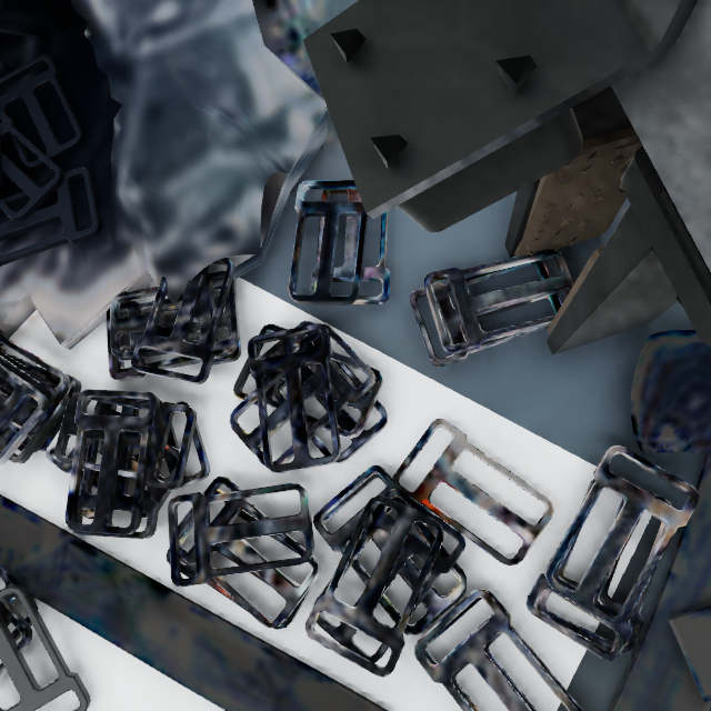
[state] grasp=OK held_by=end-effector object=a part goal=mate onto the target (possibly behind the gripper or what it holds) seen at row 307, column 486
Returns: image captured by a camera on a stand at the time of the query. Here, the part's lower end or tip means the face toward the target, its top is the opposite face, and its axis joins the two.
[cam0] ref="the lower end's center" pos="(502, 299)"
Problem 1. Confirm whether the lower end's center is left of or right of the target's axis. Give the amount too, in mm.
3.6 mm right
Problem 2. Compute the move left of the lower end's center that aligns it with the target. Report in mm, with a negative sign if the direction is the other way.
3.6
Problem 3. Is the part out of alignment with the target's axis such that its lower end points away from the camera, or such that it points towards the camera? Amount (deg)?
2° towards
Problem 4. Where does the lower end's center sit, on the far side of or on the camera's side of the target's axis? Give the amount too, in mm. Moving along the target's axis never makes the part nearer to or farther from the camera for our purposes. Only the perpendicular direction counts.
1.7 mm to the far side
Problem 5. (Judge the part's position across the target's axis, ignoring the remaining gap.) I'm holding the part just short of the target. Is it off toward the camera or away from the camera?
It's off away from the camera.
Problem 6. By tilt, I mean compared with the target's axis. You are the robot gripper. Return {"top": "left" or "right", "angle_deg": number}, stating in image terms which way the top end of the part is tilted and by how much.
{"top": "right", "angle_deg": 5}
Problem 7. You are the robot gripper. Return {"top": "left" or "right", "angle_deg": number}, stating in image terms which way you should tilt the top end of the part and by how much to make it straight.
{"top": "left", "angle_deg": 5}
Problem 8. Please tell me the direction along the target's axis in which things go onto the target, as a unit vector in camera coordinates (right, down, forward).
[0.15, 0.29, 0.95]
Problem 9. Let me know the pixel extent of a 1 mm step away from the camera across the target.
3.7
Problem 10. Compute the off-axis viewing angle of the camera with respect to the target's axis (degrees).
21
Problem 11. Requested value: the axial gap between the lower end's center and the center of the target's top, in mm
2.0
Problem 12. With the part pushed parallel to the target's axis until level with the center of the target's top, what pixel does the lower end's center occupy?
(501, 302)
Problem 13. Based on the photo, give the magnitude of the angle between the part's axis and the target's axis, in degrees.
5
